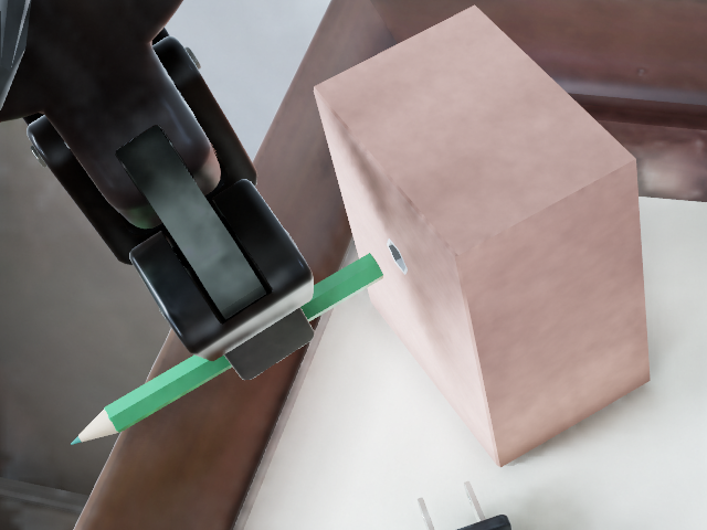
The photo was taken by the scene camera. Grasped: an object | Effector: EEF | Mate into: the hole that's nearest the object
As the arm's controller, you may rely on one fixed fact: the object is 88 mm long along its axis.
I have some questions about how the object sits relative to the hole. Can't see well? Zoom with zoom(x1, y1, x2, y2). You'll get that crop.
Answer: zoom(250, 200, 430, 380)
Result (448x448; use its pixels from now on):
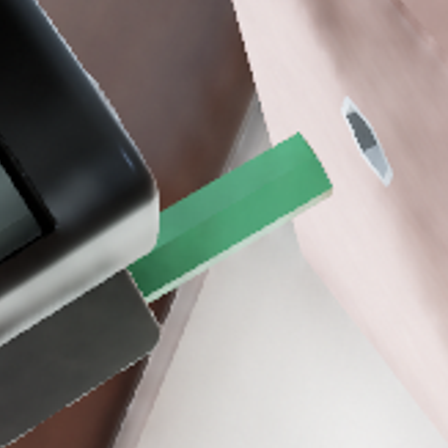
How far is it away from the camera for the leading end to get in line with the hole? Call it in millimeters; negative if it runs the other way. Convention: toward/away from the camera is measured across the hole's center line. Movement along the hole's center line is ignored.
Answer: +2.0
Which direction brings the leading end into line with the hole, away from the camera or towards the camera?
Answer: Away
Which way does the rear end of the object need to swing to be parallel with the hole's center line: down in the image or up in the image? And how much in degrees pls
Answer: 2° up
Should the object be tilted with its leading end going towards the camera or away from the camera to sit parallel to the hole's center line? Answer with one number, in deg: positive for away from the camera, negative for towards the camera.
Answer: +5
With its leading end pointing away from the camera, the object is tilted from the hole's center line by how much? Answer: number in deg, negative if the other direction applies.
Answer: -5
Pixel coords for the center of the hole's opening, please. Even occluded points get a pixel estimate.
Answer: (366, 141)
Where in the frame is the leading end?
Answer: (317, 162)
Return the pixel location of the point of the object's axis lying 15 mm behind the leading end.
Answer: (190, 236)
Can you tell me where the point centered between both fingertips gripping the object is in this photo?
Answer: (43, 344)
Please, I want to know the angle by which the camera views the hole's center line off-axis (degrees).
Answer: 77
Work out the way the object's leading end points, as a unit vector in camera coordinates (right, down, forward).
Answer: [0.86, -0.50, 0.11]
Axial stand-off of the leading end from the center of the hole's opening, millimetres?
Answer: 6.0 mm
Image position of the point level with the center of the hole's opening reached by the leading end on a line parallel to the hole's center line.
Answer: (368, 135)
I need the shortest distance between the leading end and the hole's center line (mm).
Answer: 2.1
